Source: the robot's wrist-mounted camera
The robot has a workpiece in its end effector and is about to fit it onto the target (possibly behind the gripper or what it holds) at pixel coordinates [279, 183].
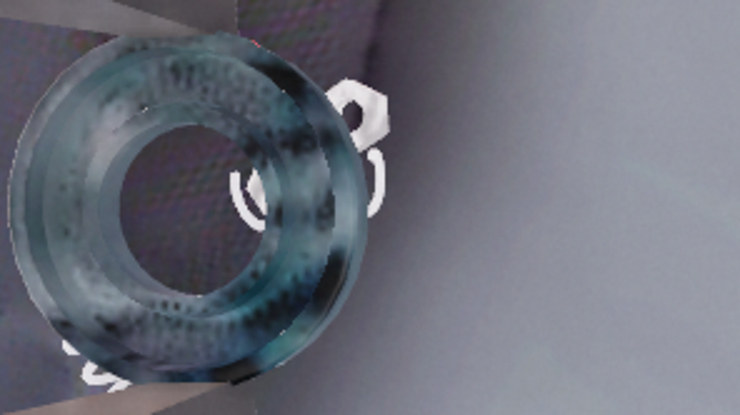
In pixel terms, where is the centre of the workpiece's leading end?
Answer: [200, 210]
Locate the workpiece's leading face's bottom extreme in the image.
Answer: [207, 385]
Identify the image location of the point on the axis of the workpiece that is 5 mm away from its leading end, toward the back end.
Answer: [181, 209]
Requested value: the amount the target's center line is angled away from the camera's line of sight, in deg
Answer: 25 degrees
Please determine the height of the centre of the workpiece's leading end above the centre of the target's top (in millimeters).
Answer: 6.0 mm
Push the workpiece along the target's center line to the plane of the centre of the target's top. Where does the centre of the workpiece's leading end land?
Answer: [221, 209]
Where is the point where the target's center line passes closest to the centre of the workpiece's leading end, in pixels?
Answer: [260, 183]
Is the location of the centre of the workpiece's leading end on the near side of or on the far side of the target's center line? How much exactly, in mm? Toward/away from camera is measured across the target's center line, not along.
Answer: Far side, 8.6 mm
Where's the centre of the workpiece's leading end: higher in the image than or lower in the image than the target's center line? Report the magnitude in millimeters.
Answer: Lower, 3.3 mm
